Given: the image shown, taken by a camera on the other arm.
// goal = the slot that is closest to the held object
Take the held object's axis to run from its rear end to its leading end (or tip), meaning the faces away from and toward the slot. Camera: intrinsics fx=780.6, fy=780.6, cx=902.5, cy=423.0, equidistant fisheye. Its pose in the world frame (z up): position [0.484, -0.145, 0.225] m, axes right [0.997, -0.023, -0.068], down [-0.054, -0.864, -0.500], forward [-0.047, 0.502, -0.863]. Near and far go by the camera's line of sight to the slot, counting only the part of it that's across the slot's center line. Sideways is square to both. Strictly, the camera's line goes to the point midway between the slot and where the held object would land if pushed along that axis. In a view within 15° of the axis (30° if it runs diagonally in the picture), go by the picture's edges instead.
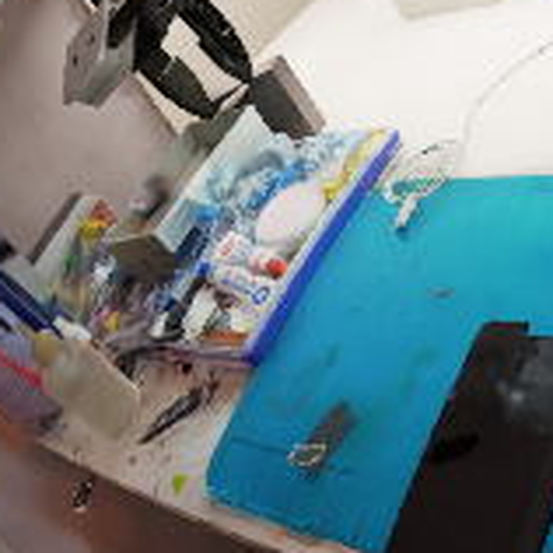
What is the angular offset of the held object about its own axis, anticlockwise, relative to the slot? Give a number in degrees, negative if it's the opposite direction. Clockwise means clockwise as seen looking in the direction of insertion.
8
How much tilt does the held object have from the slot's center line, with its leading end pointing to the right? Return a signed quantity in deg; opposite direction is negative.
-3
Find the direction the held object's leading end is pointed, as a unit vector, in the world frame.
[-0.24, 0.97, 0.01]
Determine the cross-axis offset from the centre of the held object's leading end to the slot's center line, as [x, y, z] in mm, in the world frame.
[-15.6, -1.8, -7.1]
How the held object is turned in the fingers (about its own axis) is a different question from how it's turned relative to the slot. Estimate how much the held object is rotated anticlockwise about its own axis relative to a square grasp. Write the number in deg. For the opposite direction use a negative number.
1
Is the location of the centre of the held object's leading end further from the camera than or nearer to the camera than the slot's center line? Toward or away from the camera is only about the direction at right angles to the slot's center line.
nearer
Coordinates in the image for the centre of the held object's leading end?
[236, 92]
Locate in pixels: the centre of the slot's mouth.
[229, 104]
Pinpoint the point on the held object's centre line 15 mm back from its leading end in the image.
[229, 104]
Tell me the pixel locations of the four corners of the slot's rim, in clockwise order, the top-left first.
[209, 113], [246, 91], [249, 96], [212, 117]
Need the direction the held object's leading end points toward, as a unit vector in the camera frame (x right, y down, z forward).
[-0.26, -0.83, 0.49]
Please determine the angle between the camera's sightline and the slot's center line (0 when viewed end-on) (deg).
46°
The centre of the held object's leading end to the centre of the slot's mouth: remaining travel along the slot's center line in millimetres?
Can't tell exactly from this far: probably 0 to 18 mm. A closer look would settle it.
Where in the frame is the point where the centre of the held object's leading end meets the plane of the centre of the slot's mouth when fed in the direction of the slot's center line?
[238, 89]
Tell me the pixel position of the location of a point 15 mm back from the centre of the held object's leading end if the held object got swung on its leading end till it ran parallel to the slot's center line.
[227, 105]
